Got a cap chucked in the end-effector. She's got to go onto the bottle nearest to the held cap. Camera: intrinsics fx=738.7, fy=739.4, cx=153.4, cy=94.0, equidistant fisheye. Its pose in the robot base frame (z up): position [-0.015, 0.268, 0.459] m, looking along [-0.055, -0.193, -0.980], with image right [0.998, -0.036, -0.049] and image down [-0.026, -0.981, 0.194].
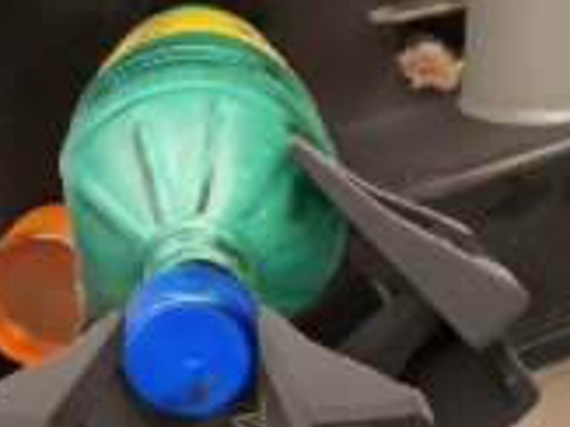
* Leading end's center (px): (191, 324)
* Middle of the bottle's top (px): (199, 304)
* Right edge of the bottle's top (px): (252, 303)
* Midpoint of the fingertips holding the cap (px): (191, 329)
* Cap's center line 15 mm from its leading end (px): (190, 350)
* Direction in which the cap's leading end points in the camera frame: [0.06, -0.11, 0.99]
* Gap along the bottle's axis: 3.1 mm
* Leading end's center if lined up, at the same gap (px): (199, 310)
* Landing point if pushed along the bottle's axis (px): (191, 319)
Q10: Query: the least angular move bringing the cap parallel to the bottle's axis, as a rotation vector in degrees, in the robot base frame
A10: [5, 0, 0]
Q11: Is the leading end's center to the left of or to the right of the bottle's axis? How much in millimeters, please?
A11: 2.1 mm left
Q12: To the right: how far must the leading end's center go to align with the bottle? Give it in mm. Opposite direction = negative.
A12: 2.1
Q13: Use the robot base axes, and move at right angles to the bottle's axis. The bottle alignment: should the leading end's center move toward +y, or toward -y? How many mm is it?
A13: 4.2 mm +y
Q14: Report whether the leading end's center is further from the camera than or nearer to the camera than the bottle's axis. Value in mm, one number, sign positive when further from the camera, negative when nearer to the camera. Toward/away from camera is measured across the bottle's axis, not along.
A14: 4.3
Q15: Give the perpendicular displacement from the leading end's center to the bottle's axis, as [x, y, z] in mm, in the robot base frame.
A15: [2.1, 4.2, 0.0]
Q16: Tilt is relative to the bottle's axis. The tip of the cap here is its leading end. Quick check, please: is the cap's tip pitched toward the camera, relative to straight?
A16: No
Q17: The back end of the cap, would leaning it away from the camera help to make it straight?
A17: Yes
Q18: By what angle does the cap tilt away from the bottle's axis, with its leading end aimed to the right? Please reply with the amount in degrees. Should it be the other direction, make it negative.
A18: 0.4
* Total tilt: 5.0°
